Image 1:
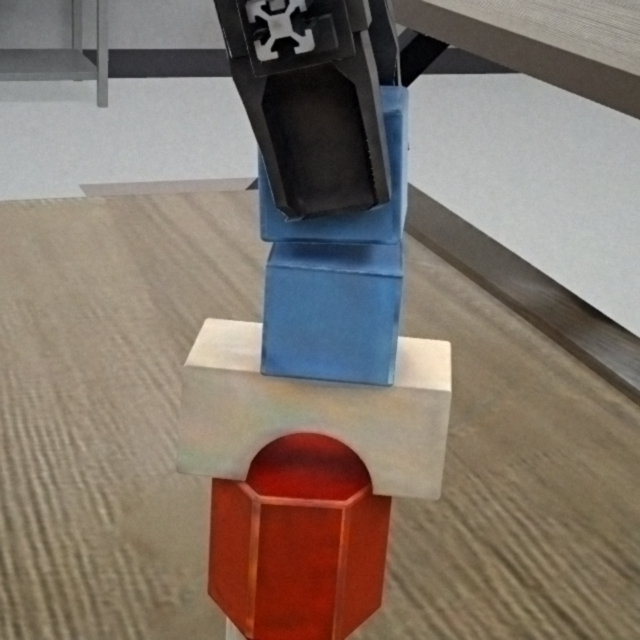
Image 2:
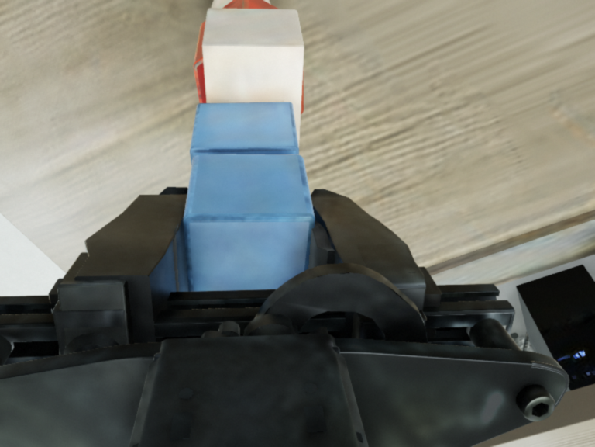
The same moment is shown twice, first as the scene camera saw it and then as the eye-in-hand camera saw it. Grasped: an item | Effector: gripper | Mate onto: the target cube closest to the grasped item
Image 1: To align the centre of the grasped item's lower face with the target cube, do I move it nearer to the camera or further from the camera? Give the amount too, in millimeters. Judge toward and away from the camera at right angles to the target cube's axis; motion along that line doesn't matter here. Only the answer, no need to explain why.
nearer, 1 mm

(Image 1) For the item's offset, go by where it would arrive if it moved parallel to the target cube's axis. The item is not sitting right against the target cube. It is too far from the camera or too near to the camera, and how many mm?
Too far from the camera, by 1 mm.

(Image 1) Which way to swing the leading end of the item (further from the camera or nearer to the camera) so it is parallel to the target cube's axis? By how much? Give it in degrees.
further, 1°

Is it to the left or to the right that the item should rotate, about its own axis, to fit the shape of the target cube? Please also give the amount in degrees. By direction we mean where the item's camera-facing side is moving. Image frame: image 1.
right, 3°

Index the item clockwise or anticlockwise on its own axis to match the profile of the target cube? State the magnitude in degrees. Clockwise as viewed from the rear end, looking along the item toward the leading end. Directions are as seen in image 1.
anticlockwise, 3°

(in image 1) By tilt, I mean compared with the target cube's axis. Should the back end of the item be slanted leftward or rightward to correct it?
It should be slanted rightward.

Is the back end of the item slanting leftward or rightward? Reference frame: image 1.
It slants leftward.
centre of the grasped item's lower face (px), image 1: [335, 225]
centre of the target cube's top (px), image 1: [338, 247]
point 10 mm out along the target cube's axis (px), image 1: [341, 204]
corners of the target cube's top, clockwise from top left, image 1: [278, 222], [405, 232], [404, 275], [263, 263]
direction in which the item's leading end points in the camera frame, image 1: [0.01, 0.93, 0.36]
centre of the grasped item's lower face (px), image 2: [248, 201]
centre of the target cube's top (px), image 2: [246, 193]
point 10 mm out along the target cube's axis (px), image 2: [246, 215]
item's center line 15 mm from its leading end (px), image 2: [248, 233]
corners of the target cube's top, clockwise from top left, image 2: [187, 149], [299, 147], [297, 231], [198, 234]
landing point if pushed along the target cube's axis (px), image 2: [248, 190]
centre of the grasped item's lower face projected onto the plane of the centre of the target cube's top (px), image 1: [334, 246]
